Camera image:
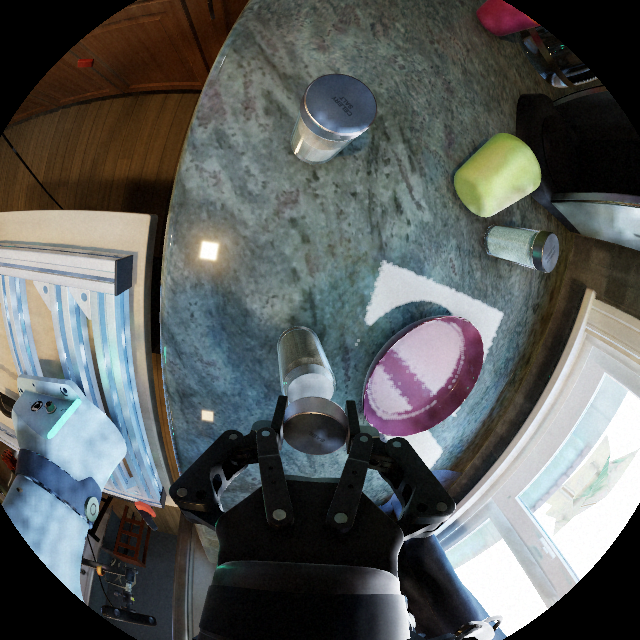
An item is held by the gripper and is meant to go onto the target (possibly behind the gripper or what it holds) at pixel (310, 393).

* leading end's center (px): [315, 420]
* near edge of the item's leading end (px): [309, 396]
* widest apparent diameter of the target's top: 52 px
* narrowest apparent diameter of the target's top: 40 px
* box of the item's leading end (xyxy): [284, 396, 347, 440]
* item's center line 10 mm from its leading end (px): [314, 430]
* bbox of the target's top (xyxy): [284, 372, 336, 412]
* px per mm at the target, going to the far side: 1.0
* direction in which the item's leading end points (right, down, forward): [0.07, -0.36, 0.93]
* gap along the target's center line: 23.5 mm
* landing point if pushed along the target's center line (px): [309, 399]

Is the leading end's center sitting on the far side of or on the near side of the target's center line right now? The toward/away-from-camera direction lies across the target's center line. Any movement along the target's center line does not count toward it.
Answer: far side

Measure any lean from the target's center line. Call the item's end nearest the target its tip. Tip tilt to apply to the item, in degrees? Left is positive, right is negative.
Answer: +14.9°

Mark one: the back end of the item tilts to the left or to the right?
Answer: left

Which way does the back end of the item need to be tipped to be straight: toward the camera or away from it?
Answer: The back end needs to be tipped away from the camera.
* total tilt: 15.3°
